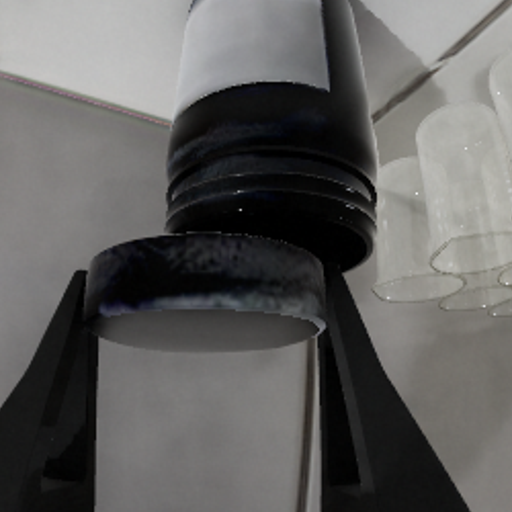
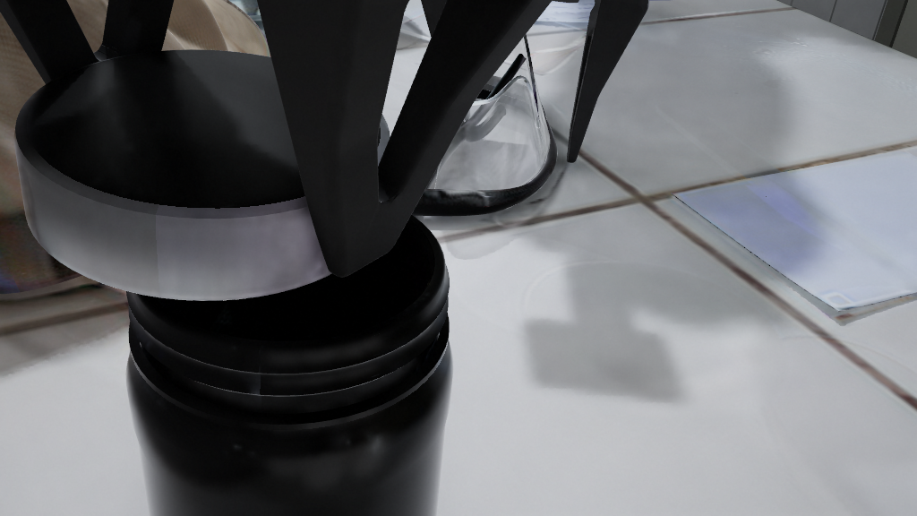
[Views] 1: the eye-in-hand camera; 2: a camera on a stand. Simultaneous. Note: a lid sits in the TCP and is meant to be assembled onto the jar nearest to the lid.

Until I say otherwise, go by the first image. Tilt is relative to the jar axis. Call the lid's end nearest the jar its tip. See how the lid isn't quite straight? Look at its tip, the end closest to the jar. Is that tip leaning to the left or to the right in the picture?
Left
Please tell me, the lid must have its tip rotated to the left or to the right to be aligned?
To the right.
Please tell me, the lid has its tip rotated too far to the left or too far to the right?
Too far to the left.
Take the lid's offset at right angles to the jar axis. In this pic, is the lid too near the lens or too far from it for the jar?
Too far
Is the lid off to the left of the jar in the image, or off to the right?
It's off to the left.
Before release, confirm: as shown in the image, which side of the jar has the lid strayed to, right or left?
Left
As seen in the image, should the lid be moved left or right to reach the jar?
Right
